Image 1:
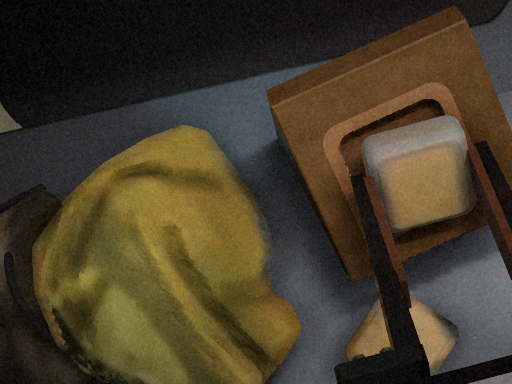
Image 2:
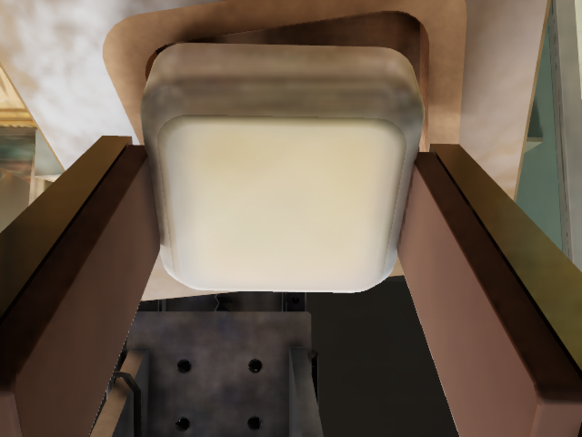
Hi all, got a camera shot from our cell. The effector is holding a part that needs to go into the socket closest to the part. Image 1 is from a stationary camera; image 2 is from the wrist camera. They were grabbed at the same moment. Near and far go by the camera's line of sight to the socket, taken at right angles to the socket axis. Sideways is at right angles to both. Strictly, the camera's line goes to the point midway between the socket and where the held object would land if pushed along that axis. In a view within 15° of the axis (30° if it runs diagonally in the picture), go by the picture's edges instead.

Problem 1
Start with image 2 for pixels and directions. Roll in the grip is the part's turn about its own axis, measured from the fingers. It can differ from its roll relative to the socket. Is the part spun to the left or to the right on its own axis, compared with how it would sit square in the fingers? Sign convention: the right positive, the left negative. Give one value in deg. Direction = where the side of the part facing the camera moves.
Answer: 0
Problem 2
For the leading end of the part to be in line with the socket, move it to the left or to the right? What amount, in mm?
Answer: Right, 2.6 mm
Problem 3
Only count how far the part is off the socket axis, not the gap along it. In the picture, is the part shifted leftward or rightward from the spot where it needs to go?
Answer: It's shifted leftward.
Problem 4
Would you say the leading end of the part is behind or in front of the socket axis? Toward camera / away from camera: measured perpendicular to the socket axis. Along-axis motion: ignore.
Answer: In front
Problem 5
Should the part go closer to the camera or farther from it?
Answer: Farther
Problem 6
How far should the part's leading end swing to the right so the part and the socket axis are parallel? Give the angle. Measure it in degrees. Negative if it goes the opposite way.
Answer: -1
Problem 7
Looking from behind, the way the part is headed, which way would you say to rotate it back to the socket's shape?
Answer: Counterclockwise.
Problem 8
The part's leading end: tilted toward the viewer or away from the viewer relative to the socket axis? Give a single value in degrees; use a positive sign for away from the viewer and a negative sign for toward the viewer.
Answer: 8
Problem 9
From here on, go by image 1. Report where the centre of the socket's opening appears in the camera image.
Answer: (405, 164)
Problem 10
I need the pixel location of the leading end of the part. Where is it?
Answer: (415, 167)
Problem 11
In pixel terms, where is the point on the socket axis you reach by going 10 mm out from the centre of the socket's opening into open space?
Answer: (411, 174)
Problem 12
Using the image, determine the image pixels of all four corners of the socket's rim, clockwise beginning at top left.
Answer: (333, 139), (436, 93), (476, 188), (376, 232)
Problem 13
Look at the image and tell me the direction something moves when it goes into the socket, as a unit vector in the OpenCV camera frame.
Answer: [-0.08, -0.36, 0.93]
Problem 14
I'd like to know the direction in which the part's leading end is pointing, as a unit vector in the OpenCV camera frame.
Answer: [-0.13, -0.48, 0.87]
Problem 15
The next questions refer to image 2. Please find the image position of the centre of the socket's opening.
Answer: (298, 138)
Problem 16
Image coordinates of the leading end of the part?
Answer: (281, 153)
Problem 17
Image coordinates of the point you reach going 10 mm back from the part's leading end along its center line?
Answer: (280, 198)
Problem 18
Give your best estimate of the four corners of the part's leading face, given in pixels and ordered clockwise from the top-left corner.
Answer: (147, 36), (419, 44), (384, 242), (172, 238)
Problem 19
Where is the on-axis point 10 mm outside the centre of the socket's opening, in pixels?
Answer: (300, 188)
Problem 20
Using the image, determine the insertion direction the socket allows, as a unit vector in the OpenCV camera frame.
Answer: [-0.01, -0.76, 0.65]
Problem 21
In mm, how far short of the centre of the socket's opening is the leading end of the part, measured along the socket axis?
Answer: 3.8 mm
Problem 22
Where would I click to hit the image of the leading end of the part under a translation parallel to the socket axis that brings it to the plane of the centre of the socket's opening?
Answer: (281, 135)
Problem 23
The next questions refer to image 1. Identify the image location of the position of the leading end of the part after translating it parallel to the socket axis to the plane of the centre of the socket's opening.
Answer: (413, 163)
